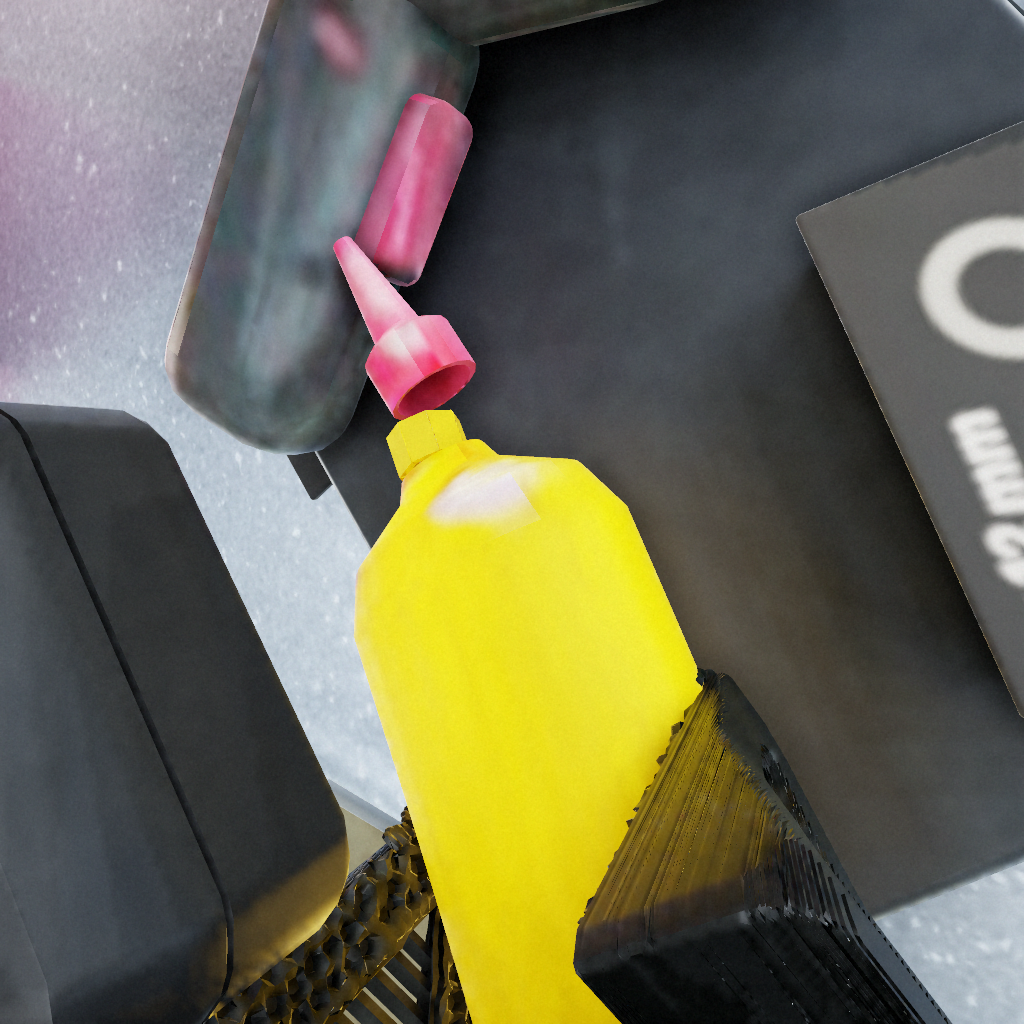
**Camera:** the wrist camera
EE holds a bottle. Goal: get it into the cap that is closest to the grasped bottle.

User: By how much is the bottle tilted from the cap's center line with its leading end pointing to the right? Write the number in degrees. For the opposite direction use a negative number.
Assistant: 10
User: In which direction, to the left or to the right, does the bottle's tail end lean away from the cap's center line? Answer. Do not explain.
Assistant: Left
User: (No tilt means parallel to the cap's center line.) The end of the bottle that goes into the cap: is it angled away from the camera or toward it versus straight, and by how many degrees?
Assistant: Away from the camera, 10°
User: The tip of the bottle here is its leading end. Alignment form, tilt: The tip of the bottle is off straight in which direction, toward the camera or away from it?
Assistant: The tip is off straight by 10° away from the camera.
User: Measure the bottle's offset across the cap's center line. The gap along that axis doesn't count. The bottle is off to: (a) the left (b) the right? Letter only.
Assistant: a
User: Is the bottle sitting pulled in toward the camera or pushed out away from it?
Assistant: Pushed out away from the camera, 1.6 mm.
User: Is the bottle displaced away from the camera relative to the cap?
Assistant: Yes
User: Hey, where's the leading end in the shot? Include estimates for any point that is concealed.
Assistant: (423, 429)
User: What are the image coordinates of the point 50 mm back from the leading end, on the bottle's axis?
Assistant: (507, 663)
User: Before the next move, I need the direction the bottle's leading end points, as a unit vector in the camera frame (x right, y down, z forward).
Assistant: [-0.34, -0.88, 0.33]
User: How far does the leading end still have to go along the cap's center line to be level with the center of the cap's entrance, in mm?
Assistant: 5.3 mm
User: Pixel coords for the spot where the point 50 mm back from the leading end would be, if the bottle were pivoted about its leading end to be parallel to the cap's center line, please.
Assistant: (553, 644)
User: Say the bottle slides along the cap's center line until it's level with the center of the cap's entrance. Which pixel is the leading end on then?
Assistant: (410, 407)
